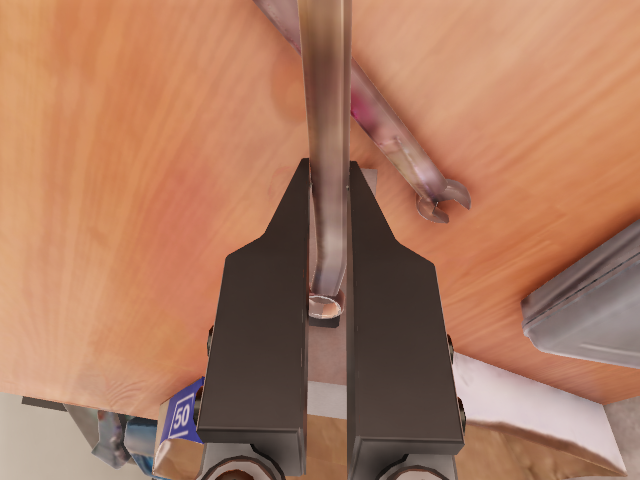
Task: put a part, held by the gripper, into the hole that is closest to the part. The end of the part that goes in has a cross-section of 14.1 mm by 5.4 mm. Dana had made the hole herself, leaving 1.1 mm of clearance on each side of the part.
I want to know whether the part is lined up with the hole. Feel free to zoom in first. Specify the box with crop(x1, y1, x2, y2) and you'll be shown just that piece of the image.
crop(240, 220, 410, 390)
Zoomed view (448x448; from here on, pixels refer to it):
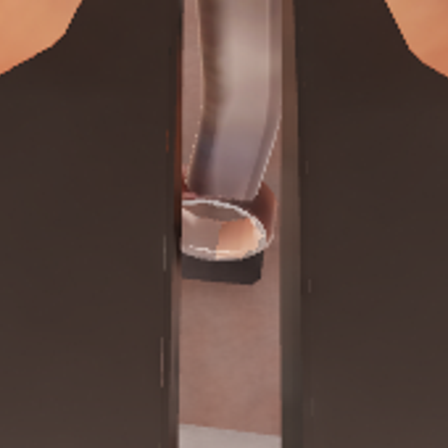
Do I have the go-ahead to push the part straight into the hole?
No. Move the part 1.9 mm left and 4.9 mm to the far side. Then push it straight in.
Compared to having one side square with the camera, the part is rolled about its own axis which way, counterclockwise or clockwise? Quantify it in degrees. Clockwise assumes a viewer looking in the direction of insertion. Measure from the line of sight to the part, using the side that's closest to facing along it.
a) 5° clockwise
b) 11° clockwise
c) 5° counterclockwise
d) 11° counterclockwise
b
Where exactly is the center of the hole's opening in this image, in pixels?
(200, 253)
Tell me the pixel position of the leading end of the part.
(215, 244)
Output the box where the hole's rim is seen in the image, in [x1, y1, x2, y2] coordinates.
[132, 221, 266, 287]
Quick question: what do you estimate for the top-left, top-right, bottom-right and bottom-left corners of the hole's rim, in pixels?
(143, 221), (266, 234), (259, 287), (132, 272)
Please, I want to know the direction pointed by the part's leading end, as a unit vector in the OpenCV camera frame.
[0.03, 0.62, 0.78]
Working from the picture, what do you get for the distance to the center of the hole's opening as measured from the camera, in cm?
15.1 cm
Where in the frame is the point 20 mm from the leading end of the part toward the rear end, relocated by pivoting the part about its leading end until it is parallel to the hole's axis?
(209, 151)
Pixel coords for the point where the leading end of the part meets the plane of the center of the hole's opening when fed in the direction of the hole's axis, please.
(217, 287)
